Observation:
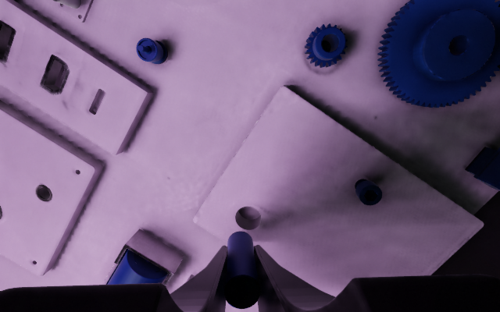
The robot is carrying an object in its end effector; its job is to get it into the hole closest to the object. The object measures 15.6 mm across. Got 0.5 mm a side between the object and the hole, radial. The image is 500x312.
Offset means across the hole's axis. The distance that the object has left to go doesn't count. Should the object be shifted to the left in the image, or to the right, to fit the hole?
It should be shifted to the right.

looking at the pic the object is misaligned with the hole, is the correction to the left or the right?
to the right

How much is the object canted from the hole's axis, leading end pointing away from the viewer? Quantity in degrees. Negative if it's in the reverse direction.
11

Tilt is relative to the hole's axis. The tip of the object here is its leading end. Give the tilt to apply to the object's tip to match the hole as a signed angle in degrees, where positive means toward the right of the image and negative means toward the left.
+6°

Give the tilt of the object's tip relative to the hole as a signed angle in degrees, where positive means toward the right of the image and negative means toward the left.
-6°

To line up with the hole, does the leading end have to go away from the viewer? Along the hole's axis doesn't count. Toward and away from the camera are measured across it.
No

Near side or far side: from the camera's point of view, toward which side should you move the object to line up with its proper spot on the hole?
Near side
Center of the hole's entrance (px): (248, 218)
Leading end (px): (240, 243)
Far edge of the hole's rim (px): (245, 229)
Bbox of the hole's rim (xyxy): [235, 206, 261, 229]
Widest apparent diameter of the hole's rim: 26 px
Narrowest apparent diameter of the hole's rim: 23 px
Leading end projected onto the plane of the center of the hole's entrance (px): (242, 229)
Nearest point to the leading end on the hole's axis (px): (245, 230)
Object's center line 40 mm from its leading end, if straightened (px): (229, 292)
